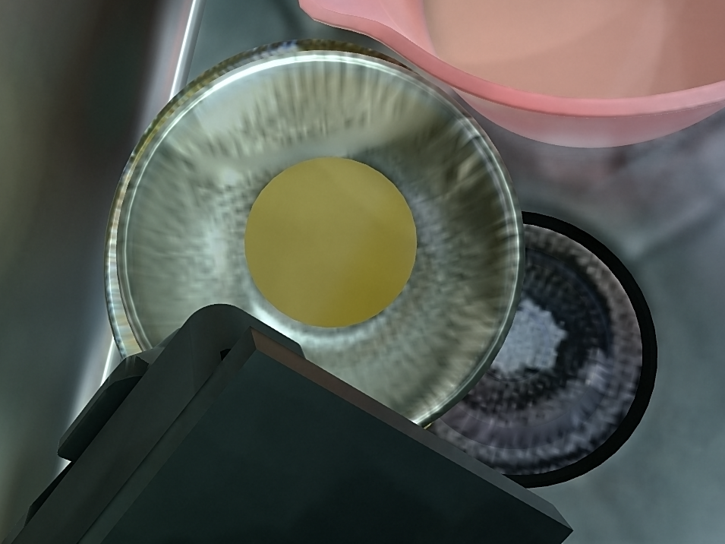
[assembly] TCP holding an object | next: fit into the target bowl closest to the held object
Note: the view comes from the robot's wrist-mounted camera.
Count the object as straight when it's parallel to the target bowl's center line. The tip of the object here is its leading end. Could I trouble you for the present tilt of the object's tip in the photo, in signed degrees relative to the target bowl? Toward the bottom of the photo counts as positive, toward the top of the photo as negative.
+7°

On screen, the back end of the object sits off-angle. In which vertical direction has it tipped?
Up

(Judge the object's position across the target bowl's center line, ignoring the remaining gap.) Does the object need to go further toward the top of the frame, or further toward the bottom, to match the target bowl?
Further toward the top

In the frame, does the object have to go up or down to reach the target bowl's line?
It has to go up in the frame.

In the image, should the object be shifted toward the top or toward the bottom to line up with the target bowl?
Toward the top

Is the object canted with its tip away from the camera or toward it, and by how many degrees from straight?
Tip away from the camera, 21°

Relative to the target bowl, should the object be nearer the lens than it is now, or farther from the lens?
Farther
